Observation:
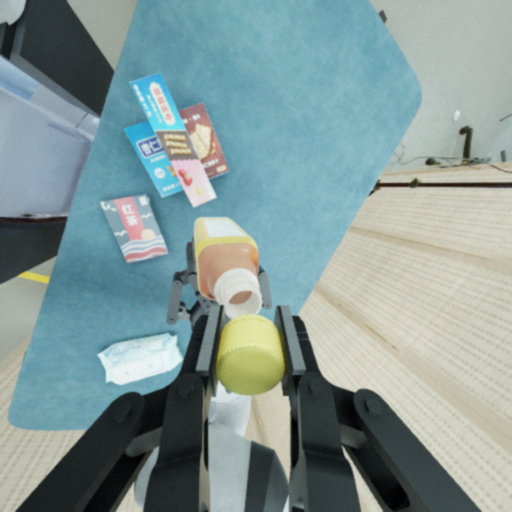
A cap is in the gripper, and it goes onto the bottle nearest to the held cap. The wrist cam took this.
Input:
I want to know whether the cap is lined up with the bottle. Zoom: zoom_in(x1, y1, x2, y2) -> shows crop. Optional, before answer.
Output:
zoom_in(180, 250, 310, 380)
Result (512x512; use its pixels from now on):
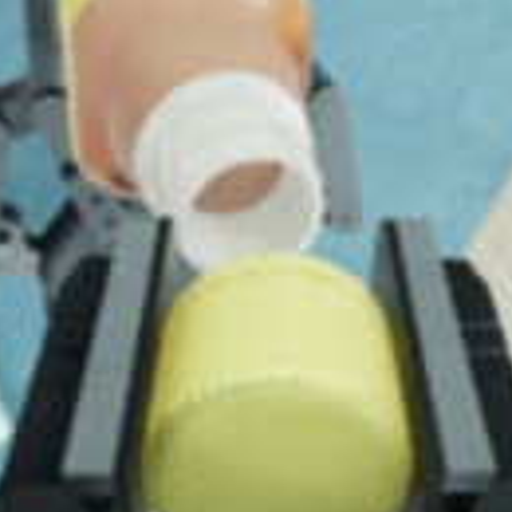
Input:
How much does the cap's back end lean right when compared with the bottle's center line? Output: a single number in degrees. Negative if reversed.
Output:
-14
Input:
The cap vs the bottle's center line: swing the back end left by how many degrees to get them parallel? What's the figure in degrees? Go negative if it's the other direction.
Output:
-14
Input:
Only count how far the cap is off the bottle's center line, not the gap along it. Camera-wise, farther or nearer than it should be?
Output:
Farther
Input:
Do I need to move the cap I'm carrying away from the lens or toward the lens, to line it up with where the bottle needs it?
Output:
I need to move it toward the lens.
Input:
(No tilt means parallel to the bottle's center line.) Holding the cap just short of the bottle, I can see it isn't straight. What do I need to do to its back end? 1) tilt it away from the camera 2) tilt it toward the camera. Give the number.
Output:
1
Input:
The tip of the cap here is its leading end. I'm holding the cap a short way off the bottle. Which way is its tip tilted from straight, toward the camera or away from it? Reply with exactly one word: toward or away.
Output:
away
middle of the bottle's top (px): [252, 218]
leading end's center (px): [275, 344]
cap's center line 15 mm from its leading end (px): [277, 437]
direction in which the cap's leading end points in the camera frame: [-0.04, -0.33, 0.94]
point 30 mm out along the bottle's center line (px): [309, 349]
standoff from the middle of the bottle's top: 23.3 mm
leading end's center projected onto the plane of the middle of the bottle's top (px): [237, 244]
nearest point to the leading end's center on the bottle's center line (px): [293, 314]
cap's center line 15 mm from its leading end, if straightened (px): [309, 433]
